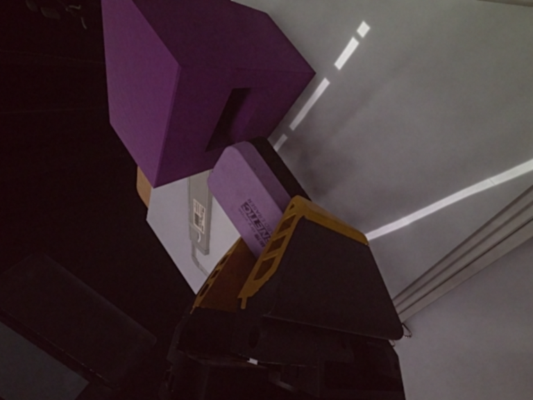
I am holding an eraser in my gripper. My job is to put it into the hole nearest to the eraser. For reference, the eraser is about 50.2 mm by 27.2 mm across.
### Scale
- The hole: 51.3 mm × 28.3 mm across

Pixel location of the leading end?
[230, 157]

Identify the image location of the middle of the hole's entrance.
[234, 122]

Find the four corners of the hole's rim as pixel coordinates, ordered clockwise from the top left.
[232, 87], [268, 86], [235, 144], [204, 152]

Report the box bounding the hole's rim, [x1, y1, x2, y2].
[204, 86, 268, 152]

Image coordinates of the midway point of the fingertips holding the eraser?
[274, 216]

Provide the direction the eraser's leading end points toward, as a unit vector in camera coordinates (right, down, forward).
[-0.58, -0.81, 0.06]

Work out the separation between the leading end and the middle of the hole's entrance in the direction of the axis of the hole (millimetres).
12.5

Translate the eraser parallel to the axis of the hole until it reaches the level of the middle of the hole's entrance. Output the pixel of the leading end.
[219, 143]

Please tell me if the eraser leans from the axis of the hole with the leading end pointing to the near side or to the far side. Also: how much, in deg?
3° to the near side

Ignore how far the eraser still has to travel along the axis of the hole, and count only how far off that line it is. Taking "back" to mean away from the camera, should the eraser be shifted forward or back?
forward

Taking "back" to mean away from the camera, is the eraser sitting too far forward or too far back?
too far back
